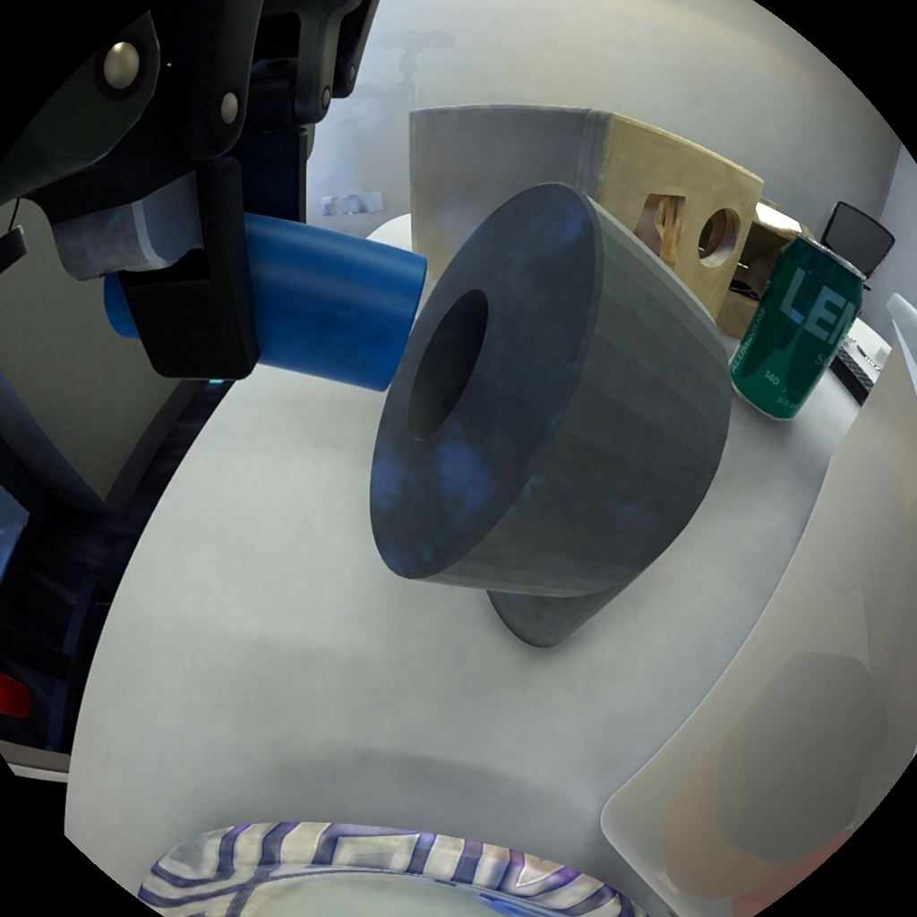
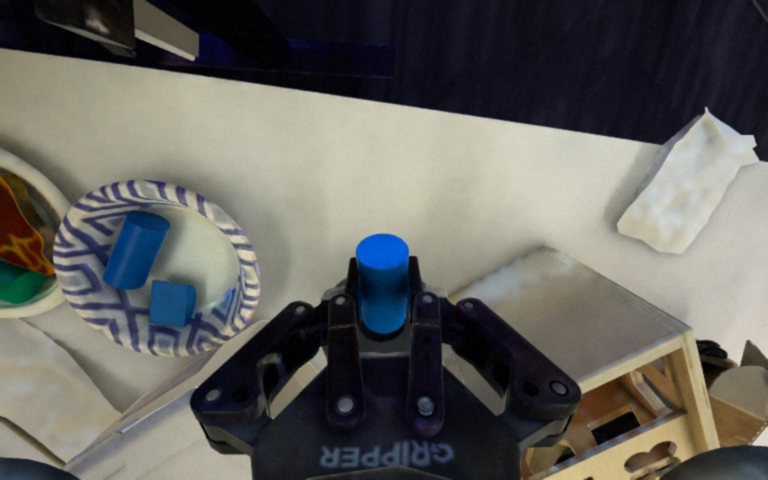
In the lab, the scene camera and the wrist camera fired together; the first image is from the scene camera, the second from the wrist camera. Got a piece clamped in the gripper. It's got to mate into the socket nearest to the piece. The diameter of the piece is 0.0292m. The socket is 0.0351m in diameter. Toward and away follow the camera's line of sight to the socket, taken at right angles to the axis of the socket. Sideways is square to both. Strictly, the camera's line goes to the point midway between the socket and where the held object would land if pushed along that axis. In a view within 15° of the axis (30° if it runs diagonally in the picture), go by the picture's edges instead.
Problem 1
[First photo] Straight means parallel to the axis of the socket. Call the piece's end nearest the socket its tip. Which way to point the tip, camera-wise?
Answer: Away from the camera.
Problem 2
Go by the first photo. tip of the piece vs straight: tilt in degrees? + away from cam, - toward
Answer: -3°
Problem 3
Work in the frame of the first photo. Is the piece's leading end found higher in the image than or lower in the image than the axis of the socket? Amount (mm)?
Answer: Higher, 4.2 mm
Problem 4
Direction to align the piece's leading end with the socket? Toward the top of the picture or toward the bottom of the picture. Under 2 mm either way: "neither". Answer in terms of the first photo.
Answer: Down
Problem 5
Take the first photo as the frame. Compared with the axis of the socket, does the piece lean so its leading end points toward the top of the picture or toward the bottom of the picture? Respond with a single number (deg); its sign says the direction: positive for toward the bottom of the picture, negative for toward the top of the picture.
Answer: -6
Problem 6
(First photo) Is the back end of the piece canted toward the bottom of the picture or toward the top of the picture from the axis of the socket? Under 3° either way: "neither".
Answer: Down
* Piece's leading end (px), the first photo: x=402, y=324
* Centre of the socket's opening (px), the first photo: x=442, y=362
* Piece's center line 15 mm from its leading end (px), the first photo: x=331, y=305
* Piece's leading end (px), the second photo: x=384, y=314
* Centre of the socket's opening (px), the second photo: x=381, y=317
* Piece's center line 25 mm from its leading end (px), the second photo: x=383, y=290
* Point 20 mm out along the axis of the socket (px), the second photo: x=381, y=303
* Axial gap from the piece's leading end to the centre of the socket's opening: 11.3 mm
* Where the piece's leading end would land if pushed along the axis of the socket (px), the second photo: x=384, y=322
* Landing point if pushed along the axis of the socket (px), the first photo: x=451, y=344
